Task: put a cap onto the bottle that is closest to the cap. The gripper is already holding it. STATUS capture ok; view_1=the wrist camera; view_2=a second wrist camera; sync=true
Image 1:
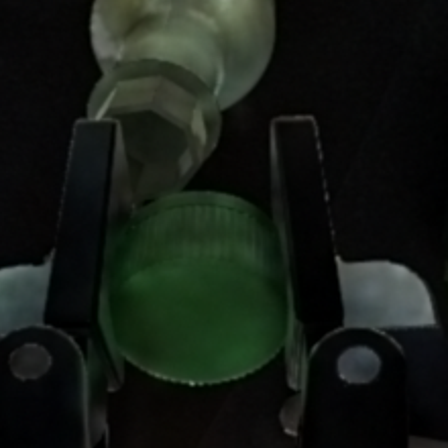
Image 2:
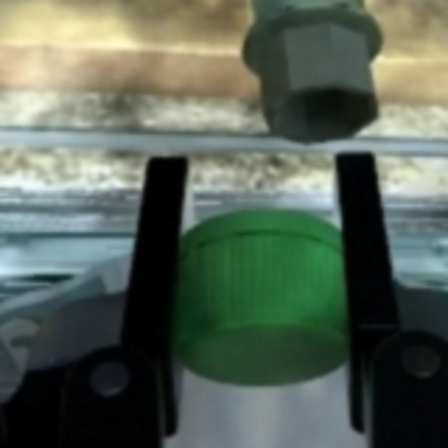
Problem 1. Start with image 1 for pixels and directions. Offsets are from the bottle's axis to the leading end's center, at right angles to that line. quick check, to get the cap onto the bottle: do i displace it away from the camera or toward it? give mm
toward the camera, 2.1 mm
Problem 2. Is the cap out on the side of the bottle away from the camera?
Yes
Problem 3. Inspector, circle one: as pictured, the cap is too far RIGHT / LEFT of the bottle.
Right
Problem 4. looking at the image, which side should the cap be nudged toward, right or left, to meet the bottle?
left
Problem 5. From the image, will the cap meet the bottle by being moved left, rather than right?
Yes
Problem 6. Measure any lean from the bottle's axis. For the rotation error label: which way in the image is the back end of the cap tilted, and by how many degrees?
Right, 4.1°
